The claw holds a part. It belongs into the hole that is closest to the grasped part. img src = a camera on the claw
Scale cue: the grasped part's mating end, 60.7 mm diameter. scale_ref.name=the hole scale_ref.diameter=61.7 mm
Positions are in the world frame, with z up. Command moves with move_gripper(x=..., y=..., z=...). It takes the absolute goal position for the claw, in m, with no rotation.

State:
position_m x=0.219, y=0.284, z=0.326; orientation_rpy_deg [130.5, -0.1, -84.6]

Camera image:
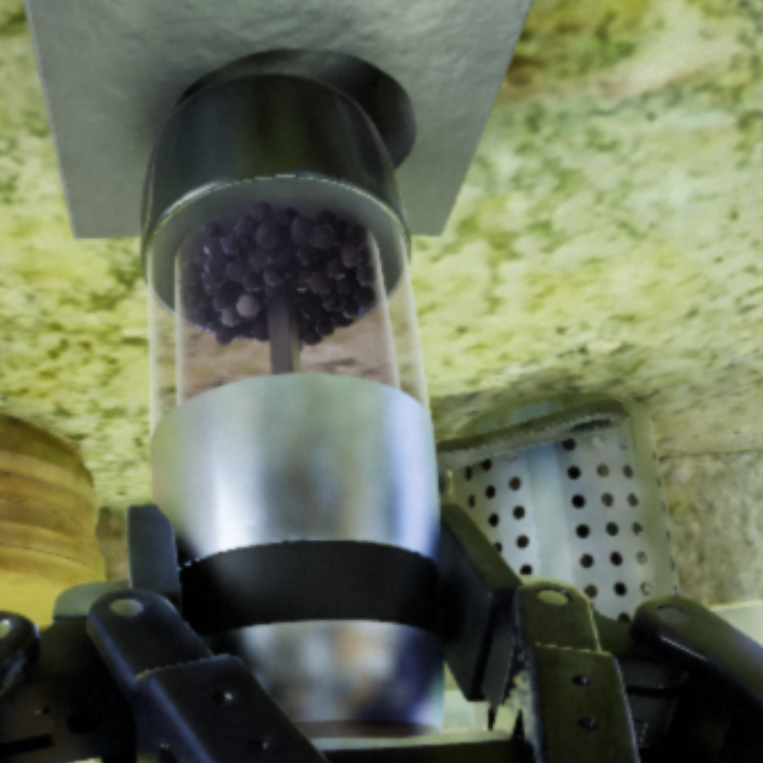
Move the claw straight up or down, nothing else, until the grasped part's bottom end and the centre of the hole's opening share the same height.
move_gripper(x=0.219, y=0.284, z=0.323)
